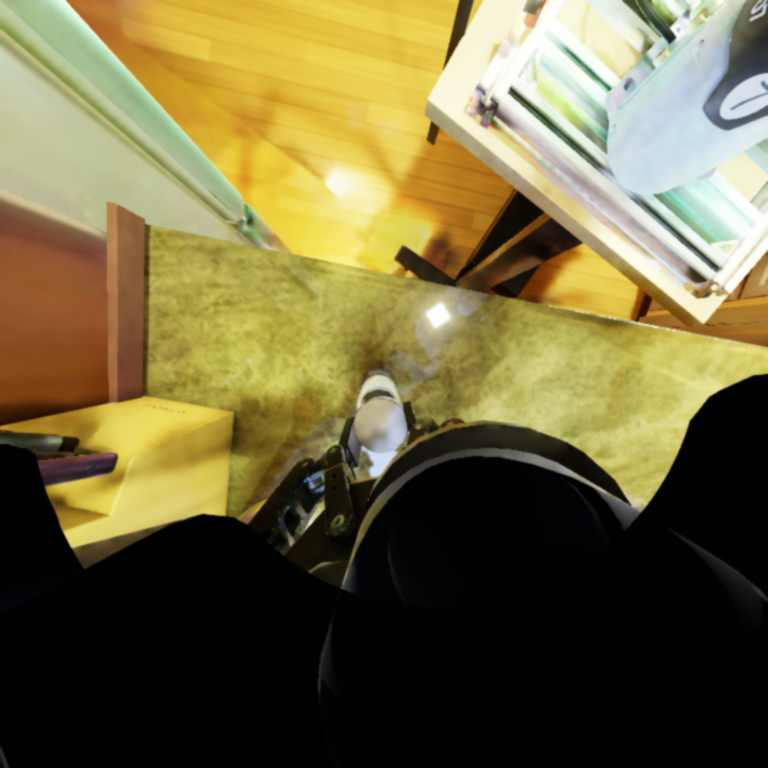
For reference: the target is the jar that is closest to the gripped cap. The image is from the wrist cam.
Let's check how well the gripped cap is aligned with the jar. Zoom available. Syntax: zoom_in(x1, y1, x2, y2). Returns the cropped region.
zoom_in(330, 360, 430, 460)
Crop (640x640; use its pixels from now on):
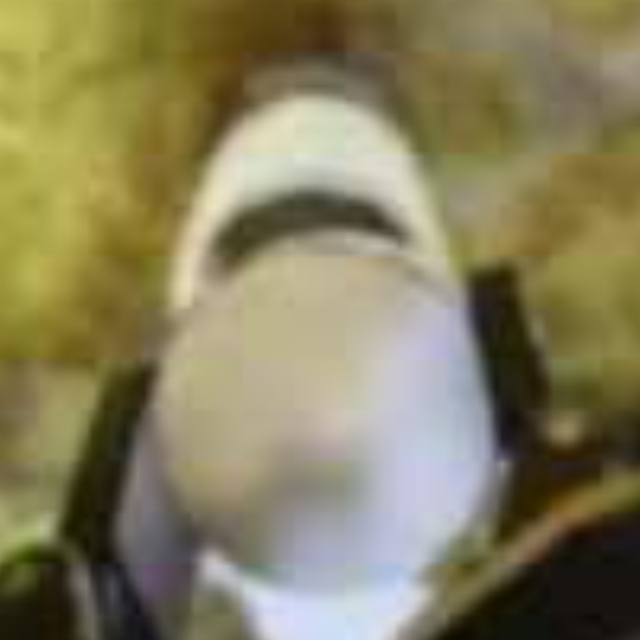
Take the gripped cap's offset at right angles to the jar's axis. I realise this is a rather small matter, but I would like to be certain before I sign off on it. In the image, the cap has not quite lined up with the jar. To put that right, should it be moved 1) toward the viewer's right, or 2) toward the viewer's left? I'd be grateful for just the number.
2
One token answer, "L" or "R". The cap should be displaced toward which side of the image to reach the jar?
L
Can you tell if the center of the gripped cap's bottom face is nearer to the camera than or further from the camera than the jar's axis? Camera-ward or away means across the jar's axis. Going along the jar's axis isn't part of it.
Further
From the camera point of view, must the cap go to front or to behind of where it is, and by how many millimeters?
To front, 8 mm
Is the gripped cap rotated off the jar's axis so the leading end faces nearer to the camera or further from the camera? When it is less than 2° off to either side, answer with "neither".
Further
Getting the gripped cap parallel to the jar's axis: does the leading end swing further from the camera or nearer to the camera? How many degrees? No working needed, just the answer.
8° nearer
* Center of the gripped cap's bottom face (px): (336, 401)
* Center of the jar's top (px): (310, 315)
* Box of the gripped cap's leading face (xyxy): [171, 232, 507, 568]
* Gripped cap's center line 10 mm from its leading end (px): (325, 416)
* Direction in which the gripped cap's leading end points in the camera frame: [0.14, -0.02, 0.99]
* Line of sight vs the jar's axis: 16°
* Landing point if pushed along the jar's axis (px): (334, 370)
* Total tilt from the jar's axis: 12°
